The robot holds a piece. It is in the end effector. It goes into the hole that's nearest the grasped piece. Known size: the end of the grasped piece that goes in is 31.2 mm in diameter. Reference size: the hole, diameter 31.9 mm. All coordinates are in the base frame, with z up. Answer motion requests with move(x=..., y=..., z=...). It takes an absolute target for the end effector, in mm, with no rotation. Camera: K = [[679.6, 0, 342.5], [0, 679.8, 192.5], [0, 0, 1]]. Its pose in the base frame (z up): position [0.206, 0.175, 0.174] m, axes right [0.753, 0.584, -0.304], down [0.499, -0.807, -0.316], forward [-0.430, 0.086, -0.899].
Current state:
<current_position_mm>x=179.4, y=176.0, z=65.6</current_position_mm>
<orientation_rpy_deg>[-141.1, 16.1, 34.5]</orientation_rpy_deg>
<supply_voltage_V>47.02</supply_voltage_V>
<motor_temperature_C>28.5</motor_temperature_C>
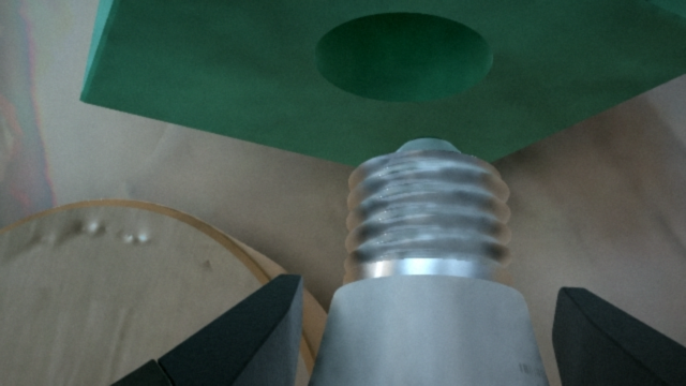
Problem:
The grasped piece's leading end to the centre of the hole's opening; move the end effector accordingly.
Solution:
move(x=166.9, y=186.1, z=66.8)
